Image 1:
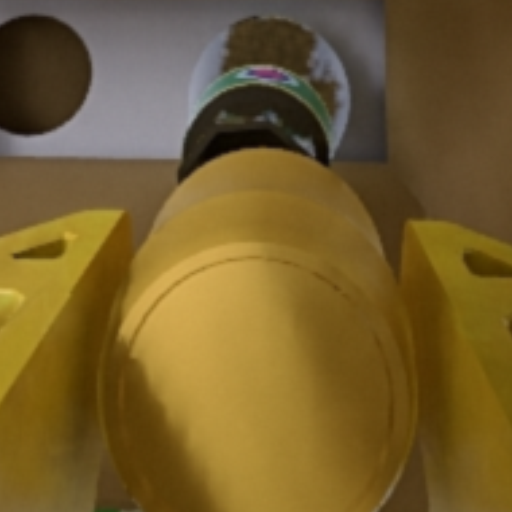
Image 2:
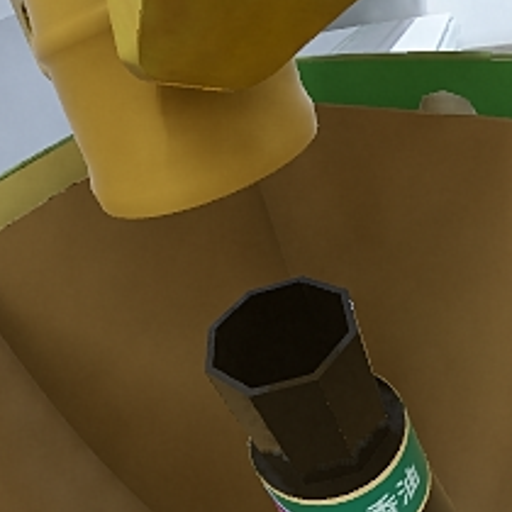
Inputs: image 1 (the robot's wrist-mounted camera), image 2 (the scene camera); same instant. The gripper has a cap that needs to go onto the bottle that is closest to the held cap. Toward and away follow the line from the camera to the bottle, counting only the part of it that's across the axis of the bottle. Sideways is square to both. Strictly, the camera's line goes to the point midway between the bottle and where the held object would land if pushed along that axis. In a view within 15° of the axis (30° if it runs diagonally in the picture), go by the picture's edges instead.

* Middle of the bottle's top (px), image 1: (248, 194)
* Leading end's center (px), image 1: (264, 267)
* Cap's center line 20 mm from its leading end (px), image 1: (259, 333)
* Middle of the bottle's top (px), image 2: (277, 330)
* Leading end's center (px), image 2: (205, 155)
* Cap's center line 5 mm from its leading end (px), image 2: (194, 124)
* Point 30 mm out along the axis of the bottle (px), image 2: (211, 176)
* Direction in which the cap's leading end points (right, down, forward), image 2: [0.24, 0.85, 0.48]
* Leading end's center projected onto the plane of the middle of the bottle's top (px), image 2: (272, 313)
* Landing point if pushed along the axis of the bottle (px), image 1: (270, 207)

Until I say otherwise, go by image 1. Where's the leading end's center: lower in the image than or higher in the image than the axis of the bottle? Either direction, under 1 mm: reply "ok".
Lower

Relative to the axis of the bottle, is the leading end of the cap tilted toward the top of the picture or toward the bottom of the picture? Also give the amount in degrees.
Up, 1.3 degrees

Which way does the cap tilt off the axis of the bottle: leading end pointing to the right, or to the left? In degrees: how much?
Left, 0.5 degrees
